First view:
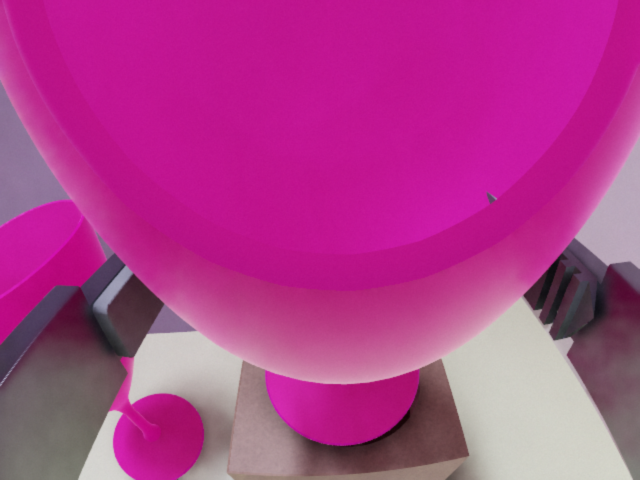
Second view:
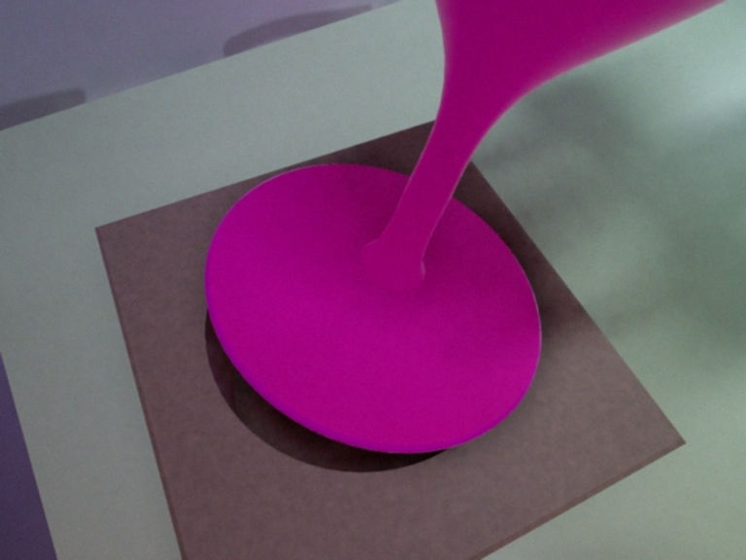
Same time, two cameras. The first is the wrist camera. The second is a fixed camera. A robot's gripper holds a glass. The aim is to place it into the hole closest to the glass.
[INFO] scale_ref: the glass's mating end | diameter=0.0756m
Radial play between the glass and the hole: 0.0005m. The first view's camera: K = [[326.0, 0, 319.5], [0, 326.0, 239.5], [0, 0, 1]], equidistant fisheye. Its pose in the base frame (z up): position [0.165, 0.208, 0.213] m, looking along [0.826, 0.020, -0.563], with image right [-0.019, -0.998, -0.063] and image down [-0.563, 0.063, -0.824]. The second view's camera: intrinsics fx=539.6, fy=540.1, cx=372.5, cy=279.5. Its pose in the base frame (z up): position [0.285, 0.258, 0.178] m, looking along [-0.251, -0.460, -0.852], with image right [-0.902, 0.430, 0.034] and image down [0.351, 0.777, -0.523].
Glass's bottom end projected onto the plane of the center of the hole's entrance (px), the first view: [342, 385]

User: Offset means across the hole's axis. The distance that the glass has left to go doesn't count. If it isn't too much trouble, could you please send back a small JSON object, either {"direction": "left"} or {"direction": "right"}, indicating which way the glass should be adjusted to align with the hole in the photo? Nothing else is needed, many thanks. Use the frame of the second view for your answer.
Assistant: {"direction": "left"}

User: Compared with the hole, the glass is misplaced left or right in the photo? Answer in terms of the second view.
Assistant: Right
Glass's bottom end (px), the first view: [342, 369]

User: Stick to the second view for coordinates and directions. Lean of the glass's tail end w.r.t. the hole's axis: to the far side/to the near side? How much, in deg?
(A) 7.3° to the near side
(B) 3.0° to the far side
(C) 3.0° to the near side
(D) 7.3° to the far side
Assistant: D
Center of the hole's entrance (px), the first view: [348, 380]
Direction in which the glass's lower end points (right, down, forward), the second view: [-0.27, 0.59, 0.76]
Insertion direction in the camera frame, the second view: [-0.03, 0.52, 0.85]
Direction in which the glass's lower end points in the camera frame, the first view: [0.06, 0.65, 0.76]
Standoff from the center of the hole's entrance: 16 mm
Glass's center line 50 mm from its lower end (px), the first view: [342, 327]
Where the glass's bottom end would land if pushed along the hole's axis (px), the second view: [379, 318]
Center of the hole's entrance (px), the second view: [362, 312]

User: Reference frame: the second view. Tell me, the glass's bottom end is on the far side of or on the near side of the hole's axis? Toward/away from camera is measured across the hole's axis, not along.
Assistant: Near side

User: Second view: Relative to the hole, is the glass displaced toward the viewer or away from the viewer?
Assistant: Toward the viewer
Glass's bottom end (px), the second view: [382, 285]
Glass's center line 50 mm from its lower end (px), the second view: [476, 93]

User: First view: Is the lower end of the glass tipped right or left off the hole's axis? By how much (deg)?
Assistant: Left, 0.7°

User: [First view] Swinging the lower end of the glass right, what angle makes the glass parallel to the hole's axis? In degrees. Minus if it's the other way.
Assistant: 0.7
